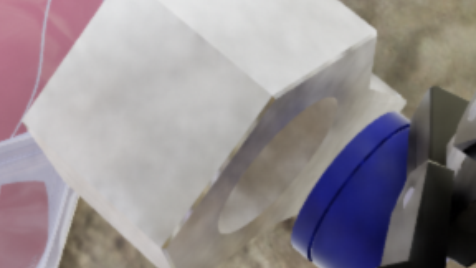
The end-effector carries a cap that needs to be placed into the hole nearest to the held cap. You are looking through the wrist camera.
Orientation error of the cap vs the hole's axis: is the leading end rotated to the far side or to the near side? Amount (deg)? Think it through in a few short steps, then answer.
If it were straight, the cap would be seen about 79° from end-on
It's seen about 74° from end-on
Its rear end leans 79 - 74 = 5° to the near side, so its leading end points to the far side
=> 5 deg to the far side
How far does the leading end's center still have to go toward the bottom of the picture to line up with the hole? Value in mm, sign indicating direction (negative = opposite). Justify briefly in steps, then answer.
Leading end at (348, 180), hole at (280, 165)
Gap along the axis ≈ 13.0 mm
Pushed straight in, it lands at (297, 137)
Its miss has a component of 32.7 px toward the top of the picture
Scale that way ≈ 5.28 px/mm
Offset = 32.7 / 5.28 = 6.2 mm
=> 6.2
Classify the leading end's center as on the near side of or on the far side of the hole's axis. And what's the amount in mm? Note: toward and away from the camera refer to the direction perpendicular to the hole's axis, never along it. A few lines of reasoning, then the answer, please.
Leading end at (348, 180), hole at (280, 165)
Gap along the axis ≈ 13.0 mm
Pushed straight in, it lands at (297, 137)
Its miss has a component of 5.5 px to the near side
Scale that way ≈ 1.32 px/mm
Offset = 5.5 / 1.32 = 4.2 mm
=> 4.2 mm to the near side
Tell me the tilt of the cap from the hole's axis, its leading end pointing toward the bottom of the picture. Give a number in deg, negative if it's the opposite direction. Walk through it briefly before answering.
Leading end at (348, 180)
10 mm back along its center line: (390, 213)
If it were straight, that would be at (389, 215)
The difference has a component of 1.5 px toward the top of the picture
At about 5.49 px/mm, that's 1.5 / 5.49 = 0.3 mm
Its rear end leans asin(0.3 / 10) = 2° that way, so its leading end points toward the bottom of the picture
=> 2
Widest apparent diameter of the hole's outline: 176 px
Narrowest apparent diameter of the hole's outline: 44 px
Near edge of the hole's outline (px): (260, 151)
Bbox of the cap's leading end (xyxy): [291, 111, 402, 248]
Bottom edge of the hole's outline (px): (222, 233)
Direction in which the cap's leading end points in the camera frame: [-0.77, -0.56, 0.30]
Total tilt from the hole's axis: 5 deg
